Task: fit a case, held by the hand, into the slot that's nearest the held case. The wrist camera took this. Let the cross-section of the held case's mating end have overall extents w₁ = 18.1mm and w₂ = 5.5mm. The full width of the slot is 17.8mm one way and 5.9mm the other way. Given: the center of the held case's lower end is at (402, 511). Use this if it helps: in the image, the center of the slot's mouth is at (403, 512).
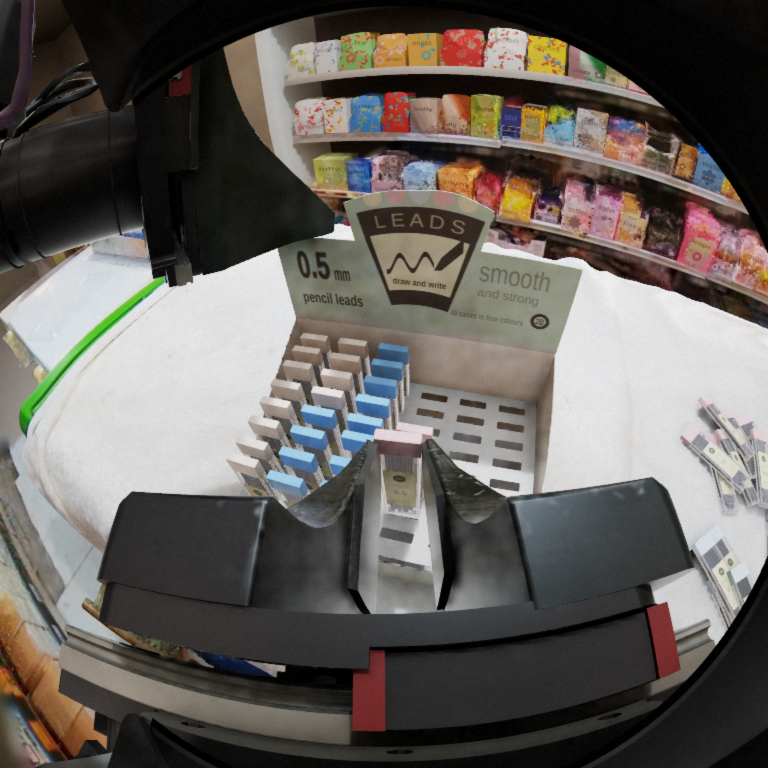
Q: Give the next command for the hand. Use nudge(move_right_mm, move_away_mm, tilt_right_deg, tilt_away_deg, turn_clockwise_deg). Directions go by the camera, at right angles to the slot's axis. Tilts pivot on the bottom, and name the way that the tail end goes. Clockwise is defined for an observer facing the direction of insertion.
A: nudge(0.5, 0.1, 0, 2, 5)
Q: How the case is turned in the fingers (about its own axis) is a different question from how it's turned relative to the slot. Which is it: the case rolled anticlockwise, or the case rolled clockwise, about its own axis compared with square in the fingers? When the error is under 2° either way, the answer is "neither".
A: clockwise
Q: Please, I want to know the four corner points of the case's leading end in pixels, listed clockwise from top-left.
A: (386, 504), (419, 508), (418, 518), (384, 513)
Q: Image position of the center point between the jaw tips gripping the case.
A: (398, 438)
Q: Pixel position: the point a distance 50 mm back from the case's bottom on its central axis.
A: (399, 466)
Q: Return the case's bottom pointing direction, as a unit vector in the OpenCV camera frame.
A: [0.06, 0.66, 0.75]
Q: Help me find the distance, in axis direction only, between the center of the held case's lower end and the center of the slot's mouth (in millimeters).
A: 1.1 mm
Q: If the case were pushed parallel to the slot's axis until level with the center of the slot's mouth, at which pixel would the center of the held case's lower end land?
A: (402, 512)
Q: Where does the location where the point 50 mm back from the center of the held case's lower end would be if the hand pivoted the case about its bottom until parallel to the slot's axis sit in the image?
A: (400, 463)
